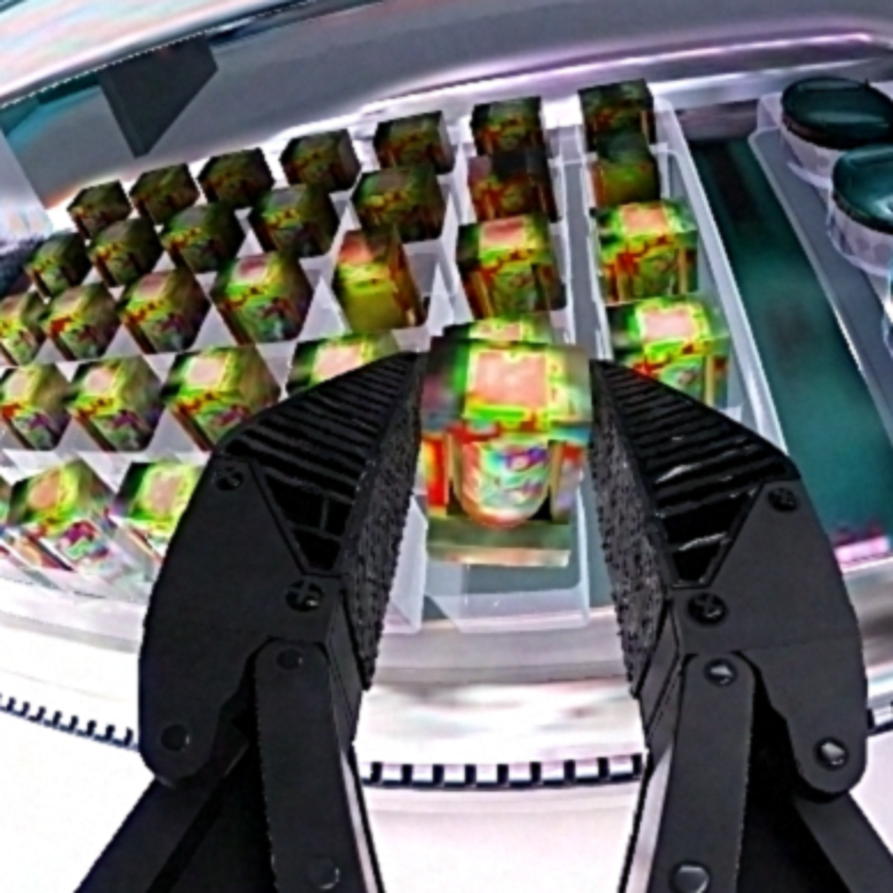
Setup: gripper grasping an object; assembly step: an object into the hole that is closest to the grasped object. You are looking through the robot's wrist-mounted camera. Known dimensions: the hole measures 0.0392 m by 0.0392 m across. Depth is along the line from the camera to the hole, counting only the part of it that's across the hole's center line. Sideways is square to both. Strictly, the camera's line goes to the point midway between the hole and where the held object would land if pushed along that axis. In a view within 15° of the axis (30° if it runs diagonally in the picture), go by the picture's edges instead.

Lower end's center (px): (498, 510)
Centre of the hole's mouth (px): (500, 522)
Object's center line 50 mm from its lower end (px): (507, 383)
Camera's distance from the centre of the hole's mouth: 17.9 cm
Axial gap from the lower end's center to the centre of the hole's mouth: 5.2 mm
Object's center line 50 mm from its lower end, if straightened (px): (445, 384)
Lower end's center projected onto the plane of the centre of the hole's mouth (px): (502, 520)
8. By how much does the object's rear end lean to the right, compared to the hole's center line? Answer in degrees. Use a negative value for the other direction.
13
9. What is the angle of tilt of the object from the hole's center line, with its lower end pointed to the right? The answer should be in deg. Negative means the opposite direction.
-13
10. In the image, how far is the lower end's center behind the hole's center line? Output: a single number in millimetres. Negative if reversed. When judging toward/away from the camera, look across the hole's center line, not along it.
0.3
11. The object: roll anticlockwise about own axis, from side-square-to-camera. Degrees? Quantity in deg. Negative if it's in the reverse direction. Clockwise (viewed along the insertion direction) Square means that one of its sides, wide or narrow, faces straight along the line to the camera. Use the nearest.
1
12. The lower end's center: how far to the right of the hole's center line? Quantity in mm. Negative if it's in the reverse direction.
0.7
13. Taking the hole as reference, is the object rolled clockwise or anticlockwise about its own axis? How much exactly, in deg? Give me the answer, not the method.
0°
